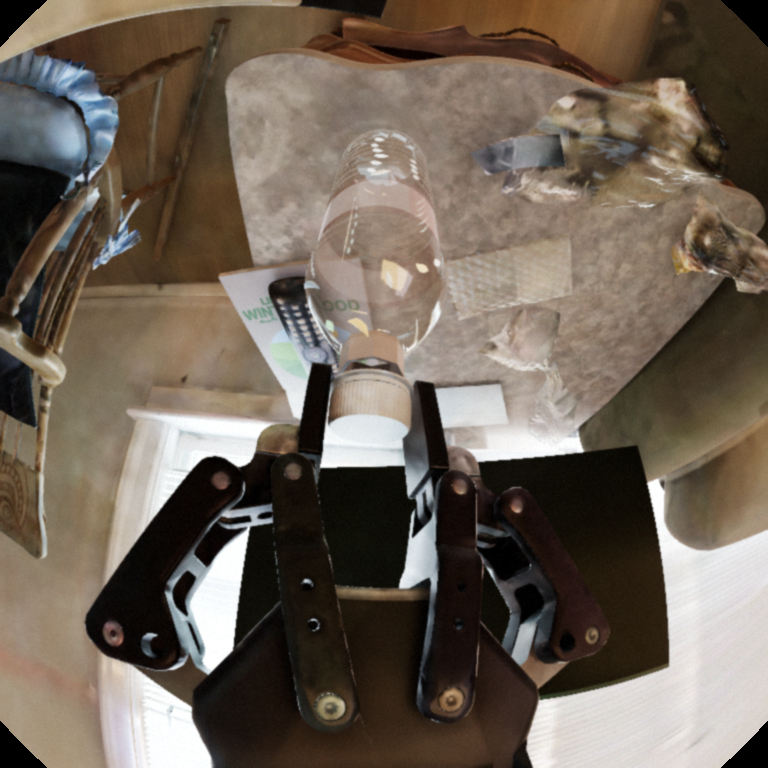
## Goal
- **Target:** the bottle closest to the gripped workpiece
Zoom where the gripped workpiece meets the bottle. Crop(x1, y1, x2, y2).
crop(330, 330, 460, 460)
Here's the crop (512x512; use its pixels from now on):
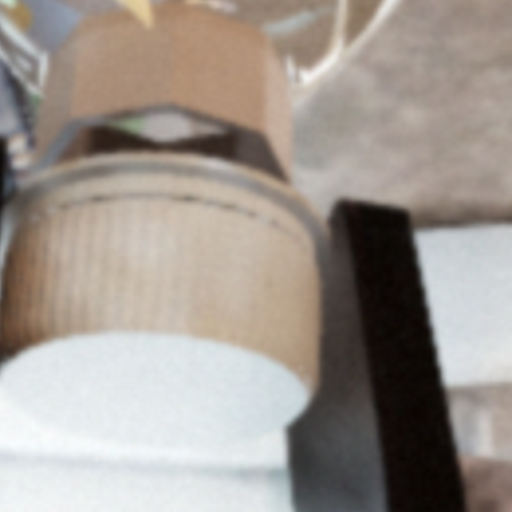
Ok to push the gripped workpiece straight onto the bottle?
Not yet. Swing the gripped workpiece's rear end 3° closer to the camera, pivoting on its leading end. Then push it straight on.
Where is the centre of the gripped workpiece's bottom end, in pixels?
(162, 237)
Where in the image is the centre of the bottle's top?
(162, 179)
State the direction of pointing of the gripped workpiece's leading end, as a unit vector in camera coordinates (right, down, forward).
[0.04, -0.87, 0.49]
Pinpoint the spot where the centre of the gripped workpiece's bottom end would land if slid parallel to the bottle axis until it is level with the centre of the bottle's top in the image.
(165, 179)
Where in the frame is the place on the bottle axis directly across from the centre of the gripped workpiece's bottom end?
(159, 237)
